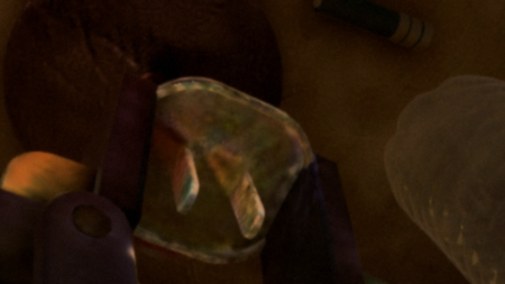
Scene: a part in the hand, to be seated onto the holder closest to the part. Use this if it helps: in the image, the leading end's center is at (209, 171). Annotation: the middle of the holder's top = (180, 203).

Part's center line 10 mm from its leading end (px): (216, 193)
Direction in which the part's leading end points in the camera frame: [-0.17, -0.39, 0.91]
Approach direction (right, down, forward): [-0.20, -0.39, 0.90]
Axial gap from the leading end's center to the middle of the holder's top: 16.1 mm
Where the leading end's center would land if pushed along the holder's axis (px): (197, 141)
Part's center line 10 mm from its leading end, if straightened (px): (218, 193)
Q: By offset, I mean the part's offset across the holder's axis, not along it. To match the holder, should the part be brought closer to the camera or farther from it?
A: Farther
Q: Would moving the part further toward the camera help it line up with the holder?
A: No
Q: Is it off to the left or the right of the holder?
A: right
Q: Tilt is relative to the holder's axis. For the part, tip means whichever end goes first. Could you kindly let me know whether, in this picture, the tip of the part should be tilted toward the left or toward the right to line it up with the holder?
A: The tip should be tilted toward the left.
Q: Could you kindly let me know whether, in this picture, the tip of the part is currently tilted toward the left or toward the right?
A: The tip is tilted toward the right.
